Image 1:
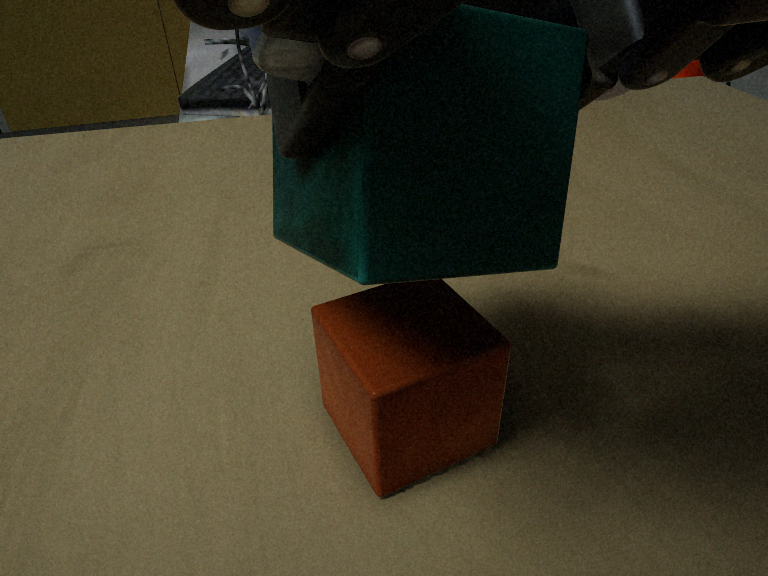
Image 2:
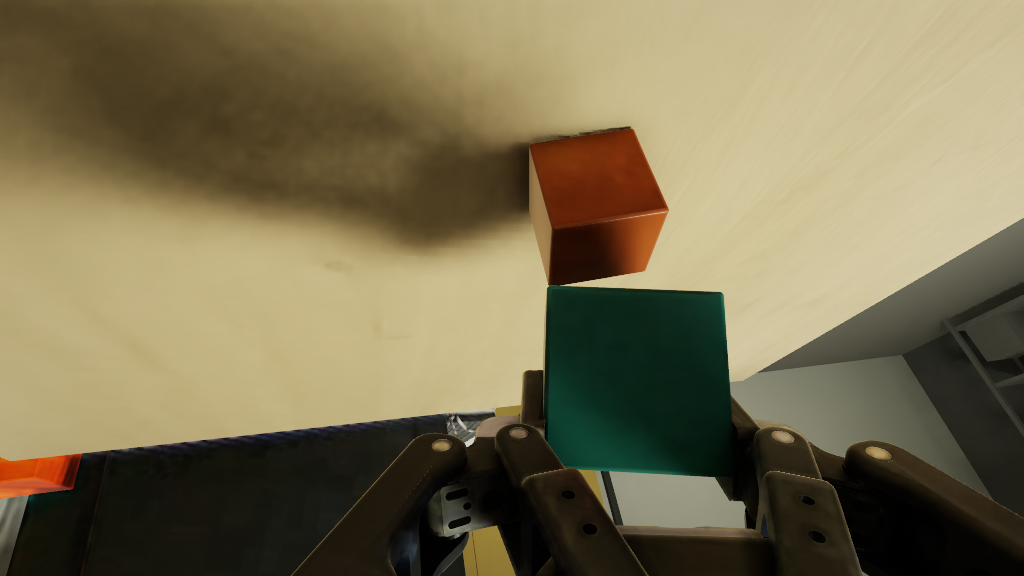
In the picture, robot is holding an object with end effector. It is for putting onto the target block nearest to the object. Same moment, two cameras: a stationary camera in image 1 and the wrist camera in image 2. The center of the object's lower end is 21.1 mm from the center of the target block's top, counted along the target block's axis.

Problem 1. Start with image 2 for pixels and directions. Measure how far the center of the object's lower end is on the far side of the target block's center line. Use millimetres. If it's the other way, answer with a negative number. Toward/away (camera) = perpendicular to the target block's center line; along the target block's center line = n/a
0.0
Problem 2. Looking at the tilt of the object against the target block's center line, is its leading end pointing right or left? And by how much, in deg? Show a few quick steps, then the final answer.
Leading end at [621, 305]
50 mm back along its center line: [621, 462]
If it were straight, that would be at [671, 458]
The difference has a component of 50.5 px left
At about 3.41 px/mm, that's 50.5 / 3.41 = 14.8 mm
Its back end leans asin(14.8 / 50) = 17° that way, so its leading end points right
=> Right, 17°
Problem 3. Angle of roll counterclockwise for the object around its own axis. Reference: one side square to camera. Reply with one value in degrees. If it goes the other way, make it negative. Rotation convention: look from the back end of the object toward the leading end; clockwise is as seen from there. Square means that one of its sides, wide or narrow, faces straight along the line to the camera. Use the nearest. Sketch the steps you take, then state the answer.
Across its leading end, its midline runs from [545, 302] to [698, 308]
Square to the camera, that would run from [546, 304] to [701, 305]
So it's rolled about 10° clockwise
=> -10
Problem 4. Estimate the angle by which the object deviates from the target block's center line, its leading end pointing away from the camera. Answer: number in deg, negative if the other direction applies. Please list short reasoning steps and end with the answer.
If it were straight, the object would be seen about 66° from end-on
It's seen about 78° from end-on
Its back end leans 78 - 66 = 12° away from the camera, so its leading end points towards the camera
=> -12
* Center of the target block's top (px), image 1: [406, 322]
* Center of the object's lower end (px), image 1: [406, 253]
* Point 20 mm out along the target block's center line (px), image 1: [406, 257]
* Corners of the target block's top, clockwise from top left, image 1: [308, 305], [432, 266], [514, 342], [370, 397]
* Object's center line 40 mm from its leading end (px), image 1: [419, 76]
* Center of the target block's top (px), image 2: [604, 253]
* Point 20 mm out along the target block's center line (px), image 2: [620, 302]
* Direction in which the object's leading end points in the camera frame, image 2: [0.05, -0.97, 0.24]
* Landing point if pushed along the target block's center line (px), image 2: [604, 253]
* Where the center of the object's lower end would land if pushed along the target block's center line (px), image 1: [406, 322]
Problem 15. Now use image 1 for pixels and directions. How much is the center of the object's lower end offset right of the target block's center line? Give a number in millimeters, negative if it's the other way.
+0.1
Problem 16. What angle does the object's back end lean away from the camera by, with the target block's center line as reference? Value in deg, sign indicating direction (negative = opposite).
+20
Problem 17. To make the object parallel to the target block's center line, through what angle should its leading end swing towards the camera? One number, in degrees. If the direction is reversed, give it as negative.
-20
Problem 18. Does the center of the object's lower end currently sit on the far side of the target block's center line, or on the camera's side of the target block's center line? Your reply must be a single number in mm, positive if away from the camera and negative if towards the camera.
+0.1
